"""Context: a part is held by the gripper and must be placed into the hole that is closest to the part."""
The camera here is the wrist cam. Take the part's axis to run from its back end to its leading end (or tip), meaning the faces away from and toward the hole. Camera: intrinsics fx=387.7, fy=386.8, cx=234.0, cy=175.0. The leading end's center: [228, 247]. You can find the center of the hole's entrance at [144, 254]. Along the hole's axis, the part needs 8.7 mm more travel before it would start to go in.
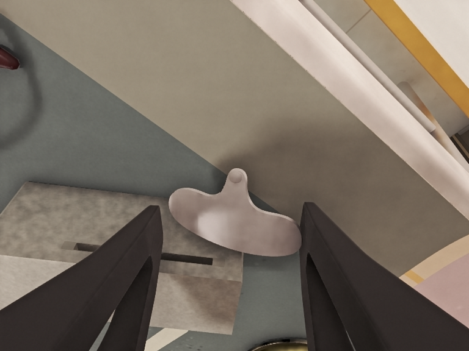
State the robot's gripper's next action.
Swing the part's back end 12 degrees toward the viewer, pivoting on its leading end. Roll it 20 degrees anticlockwise, as seen from its back end. Shift the part 26.6 mm to the left and 3.4 mm away from the viewer. Then push it straight in.
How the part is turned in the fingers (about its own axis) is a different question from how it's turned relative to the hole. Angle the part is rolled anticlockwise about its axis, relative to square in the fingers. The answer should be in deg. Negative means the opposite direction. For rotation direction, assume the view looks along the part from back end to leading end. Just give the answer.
-20
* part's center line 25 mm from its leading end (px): [237, 176]
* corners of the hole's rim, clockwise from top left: [76, 242], [213, 258], [212, 265], [73, 249]
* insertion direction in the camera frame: [-0.12, 0.79, 0.60]
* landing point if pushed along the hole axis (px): [225, 264]
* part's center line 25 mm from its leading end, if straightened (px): [237, 185]
